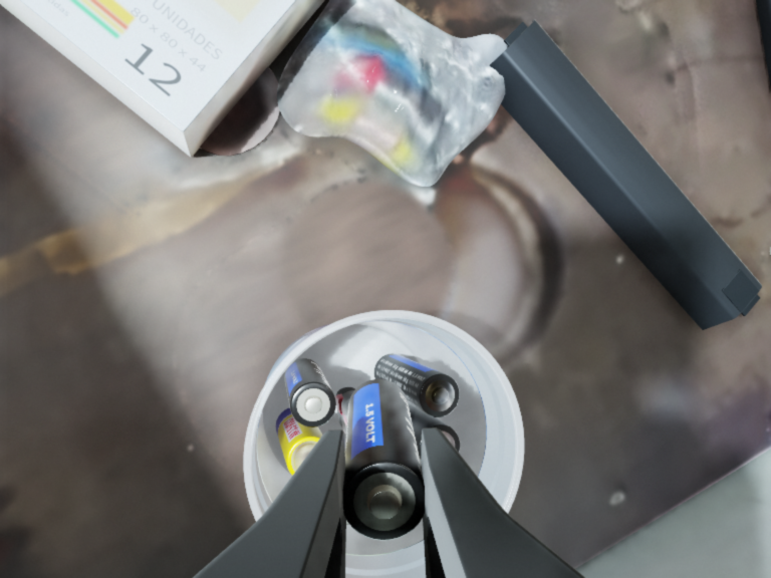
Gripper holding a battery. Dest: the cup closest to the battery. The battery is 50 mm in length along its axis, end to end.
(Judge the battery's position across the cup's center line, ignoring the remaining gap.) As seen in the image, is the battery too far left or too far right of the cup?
Too far left
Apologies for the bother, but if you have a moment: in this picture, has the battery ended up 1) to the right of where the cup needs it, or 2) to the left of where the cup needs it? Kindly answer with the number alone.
2
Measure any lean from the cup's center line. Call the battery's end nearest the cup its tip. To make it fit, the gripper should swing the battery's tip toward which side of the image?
Left
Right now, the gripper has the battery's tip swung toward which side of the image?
Right
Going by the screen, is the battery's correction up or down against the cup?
The correction is down on the screen.
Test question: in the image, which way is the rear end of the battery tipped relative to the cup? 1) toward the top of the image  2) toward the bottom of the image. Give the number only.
2
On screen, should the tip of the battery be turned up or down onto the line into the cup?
down
